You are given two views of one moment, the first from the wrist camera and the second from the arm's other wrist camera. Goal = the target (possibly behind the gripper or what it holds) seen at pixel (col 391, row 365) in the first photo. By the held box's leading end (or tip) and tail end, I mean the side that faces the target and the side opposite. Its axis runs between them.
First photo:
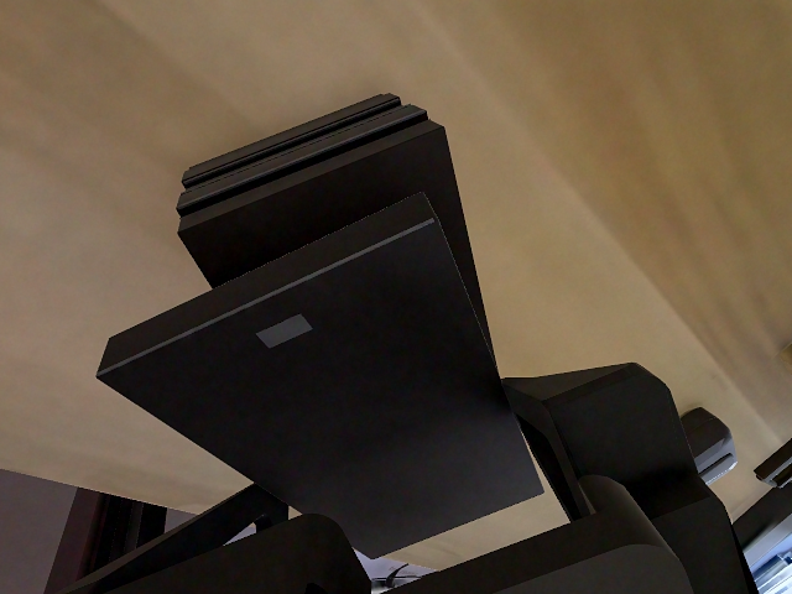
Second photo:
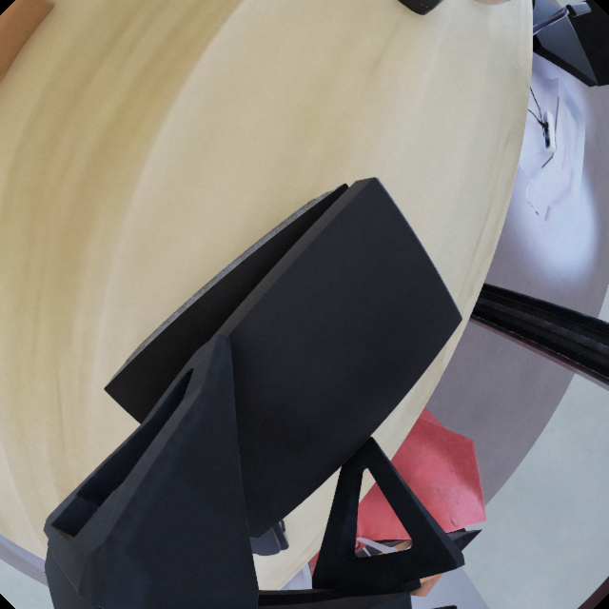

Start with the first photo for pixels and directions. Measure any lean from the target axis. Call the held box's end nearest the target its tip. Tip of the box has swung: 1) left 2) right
2
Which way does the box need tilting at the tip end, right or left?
Left
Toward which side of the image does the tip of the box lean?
Right
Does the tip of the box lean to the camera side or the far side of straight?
It leans to the camera side, by 9°.
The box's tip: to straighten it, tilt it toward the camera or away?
Away, by 9°.
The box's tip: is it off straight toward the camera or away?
Toward, by 9°.
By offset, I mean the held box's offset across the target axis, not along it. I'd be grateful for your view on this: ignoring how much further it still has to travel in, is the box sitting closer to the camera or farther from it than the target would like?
farther
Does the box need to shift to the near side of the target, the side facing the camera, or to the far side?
near
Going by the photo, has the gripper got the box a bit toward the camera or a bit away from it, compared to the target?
A bit away from the camera, 3 mm.
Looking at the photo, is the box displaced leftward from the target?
Yes
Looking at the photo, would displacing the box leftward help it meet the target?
No
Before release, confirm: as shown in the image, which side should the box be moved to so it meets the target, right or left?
Right
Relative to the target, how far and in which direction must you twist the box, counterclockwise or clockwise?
Twist it 8° clockwise.
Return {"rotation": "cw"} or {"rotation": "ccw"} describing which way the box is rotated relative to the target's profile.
{"rotation": "ccw"}
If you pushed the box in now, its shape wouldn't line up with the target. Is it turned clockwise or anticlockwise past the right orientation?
It's turned anticlockwise past it.
